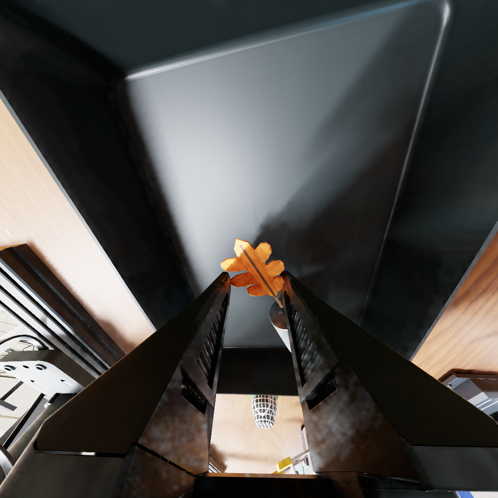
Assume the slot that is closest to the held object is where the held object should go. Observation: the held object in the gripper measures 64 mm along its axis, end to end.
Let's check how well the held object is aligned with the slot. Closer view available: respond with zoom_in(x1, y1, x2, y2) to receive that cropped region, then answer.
zoom_in(230, 240, 330, 340)
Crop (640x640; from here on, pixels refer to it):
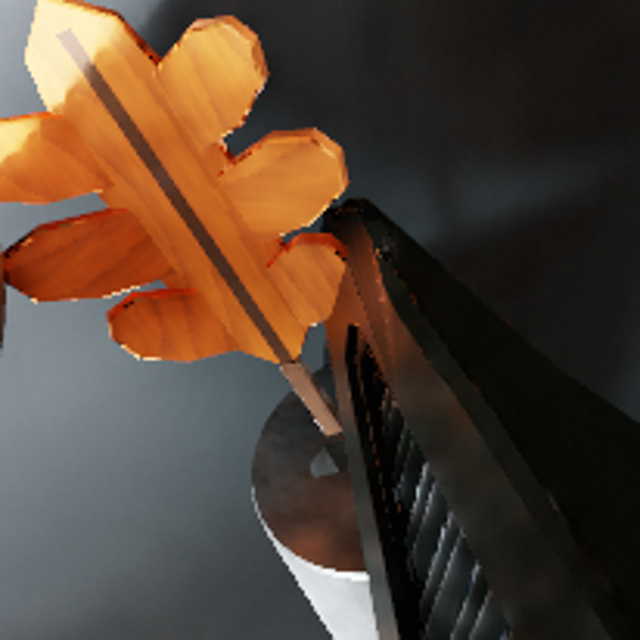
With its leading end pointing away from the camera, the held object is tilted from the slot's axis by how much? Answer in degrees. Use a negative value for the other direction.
+2
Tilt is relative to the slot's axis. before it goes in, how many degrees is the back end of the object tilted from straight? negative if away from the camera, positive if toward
+2°
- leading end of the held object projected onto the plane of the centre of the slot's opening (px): [337, 432]
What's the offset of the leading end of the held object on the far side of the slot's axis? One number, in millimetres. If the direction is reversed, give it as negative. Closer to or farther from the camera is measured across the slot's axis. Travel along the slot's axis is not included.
+4.3
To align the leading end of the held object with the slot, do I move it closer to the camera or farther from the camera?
closer
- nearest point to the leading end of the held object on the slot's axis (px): [367, 444]
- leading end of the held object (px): [335, 427]
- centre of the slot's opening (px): [370, 449]
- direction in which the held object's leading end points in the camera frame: [0.50, 0.76, 0.40]
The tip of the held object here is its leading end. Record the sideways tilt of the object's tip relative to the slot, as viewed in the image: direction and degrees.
Right, 4°
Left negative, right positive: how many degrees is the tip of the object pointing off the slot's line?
4°
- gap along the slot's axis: 0.8 mm
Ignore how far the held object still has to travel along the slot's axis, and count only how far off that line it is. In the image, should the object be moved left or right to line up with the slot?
Right
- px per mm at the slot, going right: 8.8
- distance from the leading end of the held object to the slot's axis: 4.9 mm
